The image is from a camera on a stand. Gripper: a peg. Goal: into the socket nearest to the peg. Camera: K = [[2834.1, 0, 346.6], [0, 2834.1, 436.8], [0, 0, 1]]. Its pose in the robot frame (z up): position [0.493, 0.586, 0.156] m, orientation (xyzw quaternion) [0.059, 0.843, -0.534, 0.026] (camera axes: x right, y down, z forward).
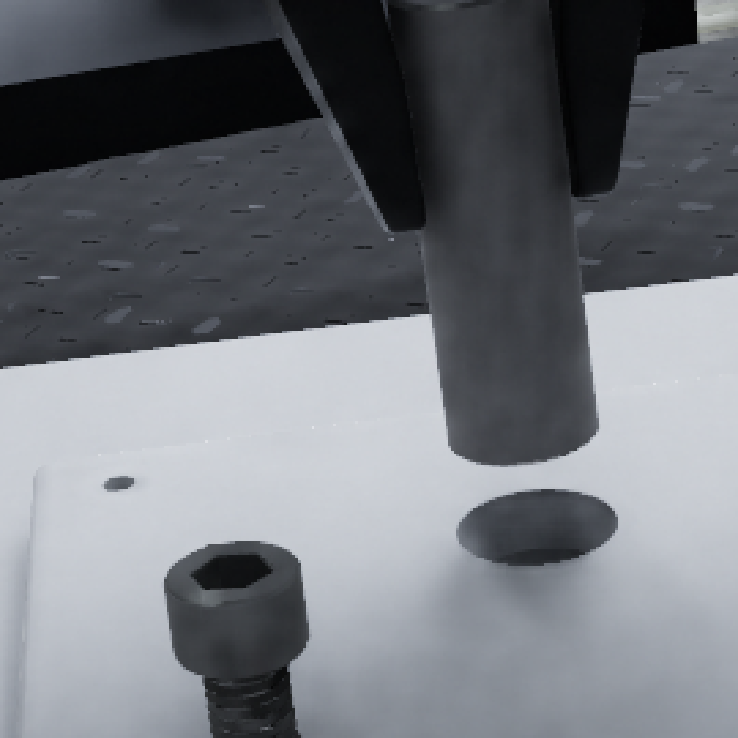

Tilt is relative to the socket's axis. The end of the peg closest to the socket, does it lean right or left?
It leans right.
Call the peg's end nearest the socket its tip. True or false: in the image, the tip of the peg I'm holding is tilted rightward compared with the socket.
True
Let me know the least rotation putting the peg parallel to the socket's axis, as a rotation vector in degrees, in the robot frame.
[-4, -2, 0]
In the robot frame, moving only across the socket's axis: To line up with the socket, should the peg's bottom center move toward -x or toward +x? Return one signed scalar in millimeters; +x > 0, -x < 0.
-0.5
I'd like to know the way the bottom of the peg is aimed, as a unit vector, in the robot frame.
[-0.03, 0.07, -1.00]
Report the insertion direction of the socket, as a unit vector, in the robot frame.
[0.00, 0.00, -1.00]
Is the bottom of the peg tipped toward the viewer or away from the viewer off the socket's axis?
Toward
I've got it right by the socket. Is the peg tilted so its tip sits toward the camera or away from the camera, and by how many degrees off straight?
Tip toward the camera, 4°
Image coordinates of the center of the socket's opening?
(536, 525)
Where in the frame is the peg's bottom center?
(524, 438)
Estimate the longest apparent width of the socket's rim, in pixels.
160 px
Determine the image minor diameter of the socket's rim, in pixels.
73 px
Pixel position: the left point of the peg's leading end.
(448, 447)
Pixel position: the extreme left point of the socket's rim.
(456, 532)
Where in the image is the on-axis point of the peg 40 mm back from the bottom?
(477, 73)
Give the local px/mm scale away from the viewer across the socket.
4.3
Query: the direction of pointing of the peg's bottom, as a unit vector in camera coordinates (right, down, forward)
[0.14, 0.92, 0.36]
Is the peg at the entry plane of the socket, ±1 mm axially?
No
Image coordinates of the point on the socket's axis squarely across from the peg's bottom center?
(529, 439)
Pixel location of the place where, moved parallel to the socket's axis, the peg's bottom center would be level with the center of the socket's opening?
(531, 524)
